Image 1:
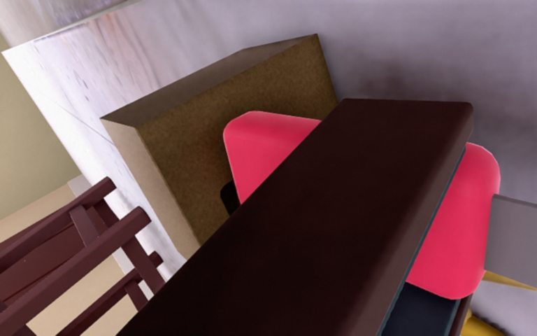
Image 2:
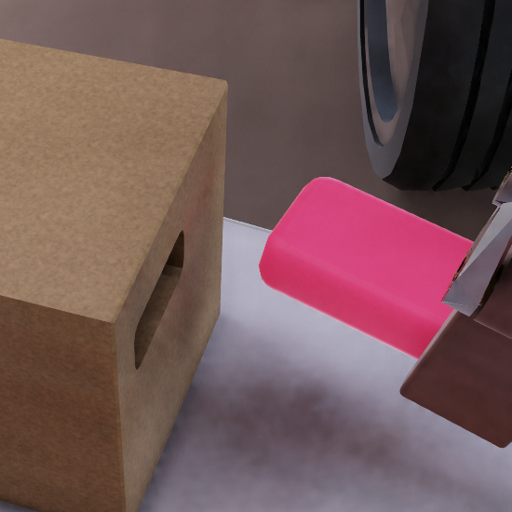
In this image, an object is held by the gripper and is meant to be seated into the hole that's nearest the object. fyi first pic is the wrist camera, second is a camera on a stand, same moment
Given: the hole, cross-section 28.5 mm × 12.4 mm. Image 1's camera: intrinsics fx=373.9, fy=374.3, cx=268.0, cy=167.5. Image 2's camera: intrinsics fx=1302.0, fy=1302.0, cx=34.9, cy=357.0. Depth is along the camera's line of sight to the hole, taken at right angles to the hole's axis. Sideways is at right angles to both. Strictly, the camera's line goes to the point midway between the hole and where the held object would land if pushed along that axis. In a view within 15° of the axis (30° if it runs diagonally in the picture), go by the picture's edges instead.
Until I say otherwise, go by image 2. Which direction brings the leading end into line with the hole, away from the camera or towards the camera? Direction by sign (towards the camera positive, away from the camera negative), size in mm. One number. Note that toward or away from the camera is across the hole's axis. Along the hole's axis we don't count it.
+15
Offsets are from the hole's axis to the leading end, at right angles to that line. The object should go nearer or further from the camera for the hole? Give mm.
Nearer, 15 mm.
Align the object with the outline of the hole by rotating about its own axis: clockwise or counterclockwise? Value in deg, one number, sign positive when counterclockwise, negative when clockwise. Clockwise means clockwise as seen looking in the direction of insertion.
+6.1
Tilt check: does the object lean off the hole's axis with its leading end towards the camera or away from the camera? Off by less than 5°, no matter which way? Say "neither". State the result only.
neither
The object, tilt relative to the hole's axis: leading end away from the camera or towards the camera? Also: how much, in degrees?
towards, 0.6°
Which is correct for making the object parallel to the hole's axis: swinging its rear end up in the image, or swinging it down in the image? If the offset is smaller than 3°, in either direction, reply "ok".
up
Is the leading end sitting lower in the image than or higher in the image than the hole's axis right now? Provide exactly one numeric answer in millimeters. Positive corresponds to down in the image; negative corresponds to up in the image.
-19
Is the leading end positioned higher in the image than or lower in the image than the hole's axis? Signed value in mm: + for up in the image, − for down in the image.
+19
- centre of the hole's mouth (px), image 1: (250, 216)
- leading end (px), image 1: (242, 161)
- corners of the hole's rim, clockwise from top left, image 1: (216, 190), (248, 169), (279, 238), (251, 260)
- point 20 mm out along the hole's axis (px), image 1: (286, 234)
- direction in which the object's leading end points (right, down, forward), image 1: [-0.71, -0.21, 0.67]
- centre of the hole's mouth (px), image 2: (160, 298)
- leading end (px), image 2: (282, 222)
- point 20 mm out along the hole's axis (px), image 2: (264, 324)
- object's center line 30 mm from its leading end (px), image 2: (427, 290)
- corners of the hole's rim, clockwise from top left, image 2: (184, 223), (183, 268), (135, 376), (133, 332)
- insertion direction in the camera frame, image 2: [-0.92, -0.24, 0.30]
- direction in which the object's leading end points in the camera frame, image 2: [-0.85, -0.45, 0.26]
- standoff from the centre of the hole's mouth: 16 mm
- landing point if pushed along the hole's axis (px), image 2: (200, 204)
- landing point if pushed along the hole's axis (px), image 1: (215, 153)
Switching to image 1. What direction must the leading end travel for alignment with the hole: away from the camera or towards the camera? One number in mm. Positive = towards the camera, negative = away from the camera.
-20
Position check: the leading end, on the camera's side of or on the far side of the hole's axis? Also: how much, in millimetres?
camera's side, 20 mm
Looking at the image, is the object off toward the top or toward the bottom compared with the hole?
It's off toward the top of the image.
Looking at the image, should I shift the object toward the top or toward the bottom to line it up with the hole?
Shift it toward the bottom of the image.
